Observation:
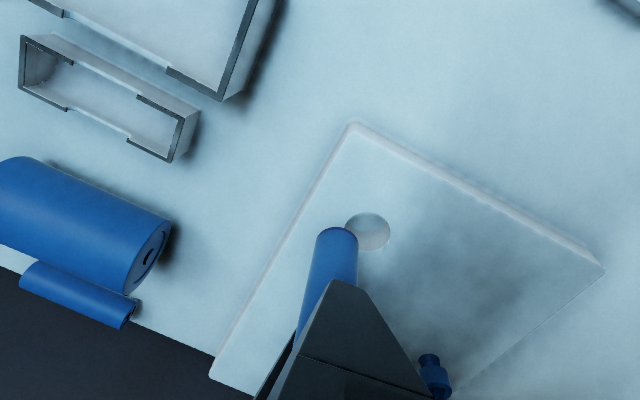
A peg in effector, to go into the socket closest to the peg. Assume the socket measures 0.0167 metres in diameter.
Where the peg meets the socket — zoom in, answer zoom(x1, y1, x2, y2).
zoom(280, 150, 440, 310)
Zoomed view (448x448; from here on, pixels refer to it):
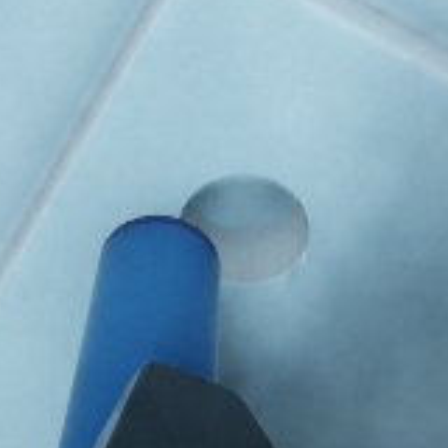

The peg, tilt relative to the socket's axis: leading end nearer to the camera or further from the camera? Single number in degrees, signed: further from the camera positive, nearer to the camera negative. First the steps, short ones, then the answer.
Leading end at (159, 264)
10 mm back along its center line: (154, 311)
If it were straight, that would be at (154, 310)
The difference has a component of 0.6 px further from the camera
At about 6.48 px/mm, that's 0.6 / 6.48 = 0.1 mm
Its tail end leans asin(0.1 / 10) = 1° that way, so its leading end points nearer to the camera
=> -1

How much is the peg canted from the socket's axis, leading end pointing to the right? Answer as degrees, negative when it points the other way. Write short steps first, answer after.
Leading end at (159, 264)
10 mm back along its center line: (154, 311)
If it were straight, that would be at (154, 310)
The difference has a component of 0.5 px to the left
At about 8.08 px/mm, that's 0.5 / 8.08 = 0.1 mm
Its tail end leans asin(0.1 / 10) = 1° that way, so its leading end points to the right
=> +1

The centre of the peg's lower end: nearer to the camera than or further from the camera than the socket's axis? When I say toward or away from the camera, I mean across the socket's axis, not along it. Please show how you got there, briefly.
Leading end at (159, 264), socket at (243, 232)
Gap along the axis ≈ 1.2 mm
Pushed straight in, it lands at (160, 259)
Its miss has a component of 31.3 px further from the camera
Scale that way ≈ 6.3 px/mm
Offset = 31.3 / 6.3 = 5.0 mm
=> further

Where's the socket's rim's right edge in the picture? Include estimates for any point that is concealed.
(308, 235)

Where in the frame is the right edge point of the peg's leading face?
(220, 267)

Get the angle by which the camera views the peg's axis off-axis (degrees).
36

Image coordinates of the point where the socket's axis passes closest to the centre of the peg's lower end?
(243, 237)
